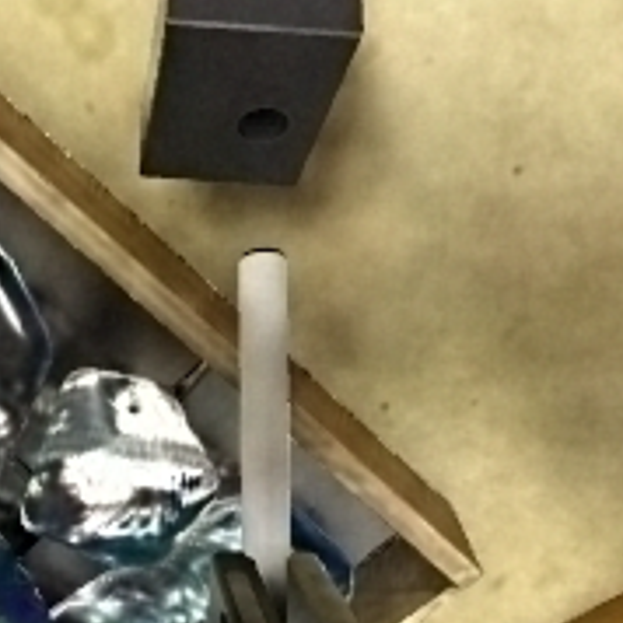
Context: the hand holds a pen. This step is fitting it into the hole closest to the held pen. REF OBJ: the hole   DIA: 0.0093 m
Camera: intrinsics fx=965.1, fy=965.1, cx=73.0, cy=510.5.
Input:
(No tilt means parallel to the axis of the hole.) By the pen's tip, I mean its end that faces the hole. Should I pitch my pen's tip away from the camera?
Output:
Yes.
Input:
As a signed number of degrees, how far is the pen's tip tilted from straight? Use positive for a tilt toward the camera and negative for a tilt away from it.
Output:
+7.0°
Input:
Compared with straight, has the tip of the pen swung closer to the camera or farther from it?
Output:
closer
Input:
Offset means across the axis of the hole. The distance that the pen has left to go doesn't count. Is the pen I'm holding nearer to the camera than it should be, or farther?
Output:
It's nearer than it should be.
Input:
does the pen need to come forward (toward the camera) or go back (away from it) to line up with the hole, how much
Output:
back, 2.0 mm
